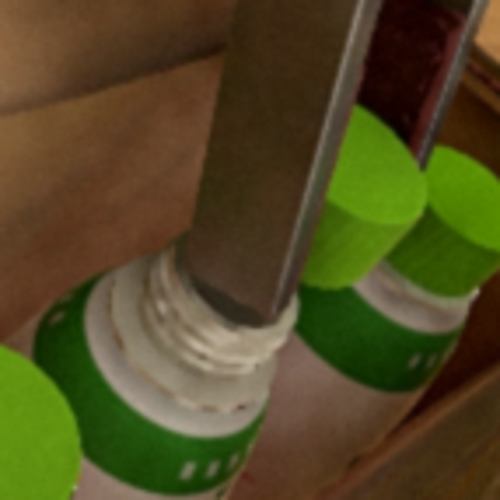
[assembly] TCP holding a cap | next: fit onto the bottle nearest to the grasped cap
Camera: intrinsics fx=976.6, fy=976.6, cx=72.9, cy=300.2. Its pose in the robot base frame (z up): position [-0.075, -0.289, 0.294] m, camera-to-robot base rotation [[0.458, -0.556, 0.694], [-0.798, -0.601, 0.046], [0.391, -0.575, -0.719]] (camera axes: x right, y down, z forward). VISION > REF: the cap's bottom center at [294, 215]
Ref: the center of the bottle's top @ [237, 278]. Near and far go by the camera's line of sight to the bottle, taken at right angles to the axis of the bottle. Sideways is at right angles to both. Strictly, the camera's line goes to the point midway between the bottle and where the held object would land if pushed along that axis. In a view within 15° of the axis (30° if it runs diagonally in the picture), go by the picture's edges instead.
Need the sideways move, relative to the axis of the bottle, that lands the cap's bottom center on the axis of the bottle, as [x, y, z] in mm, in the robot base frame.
[-11.0, 1.4, 0.0]
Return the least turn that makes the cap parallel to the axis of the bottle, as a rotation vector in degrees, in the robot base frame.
[0, 0, 0]
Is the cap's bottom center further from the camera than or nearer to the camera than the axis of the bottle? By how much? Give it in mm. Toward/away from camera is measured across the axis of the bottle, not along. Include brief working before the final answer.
Bottom at [294, 215], bottle at [237, 278]
Gap along the axis ≈ 9.9 mm
Pushed straight on, it lands at [264, 250]
Its miss has a component of 38.9 px further from the camera
Scale that way ≈ 3.52 px/mm
Offset = 38.9 / 3.52 = 11.1 mm
Answer: 11.1 mm further
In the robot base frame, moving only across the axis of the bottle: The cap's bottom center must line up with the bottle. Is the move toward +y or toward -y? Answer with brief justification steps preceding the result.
Move to the right ≈ -0.4 mm, along [-0.10, -1.00, 0.00]
Move further from the camera ≈ -11.1 mm, along [1.00, -0.10, 0.00]
y: -0.4 × -1.0 + -11.1 × -0.1 = 1.5 mm
Answer: +y
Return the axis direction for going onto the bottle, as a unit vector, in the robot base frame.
[0.00, 0.00, -1.00]
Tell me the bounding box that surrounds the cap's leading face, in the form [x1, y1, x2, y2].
[215, 149, 371, 289]
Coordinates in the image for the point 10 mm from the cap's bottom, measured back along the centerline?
[328, 177]
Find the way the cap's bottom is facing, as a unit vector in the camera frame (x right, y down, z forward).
[-0.39, 0.58, 0.72]
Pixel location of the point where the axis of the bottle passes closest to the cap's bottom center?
[267, 243]
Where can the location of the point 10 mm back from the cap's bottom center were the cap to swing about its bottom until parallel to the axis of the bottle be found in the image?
[327, 177]
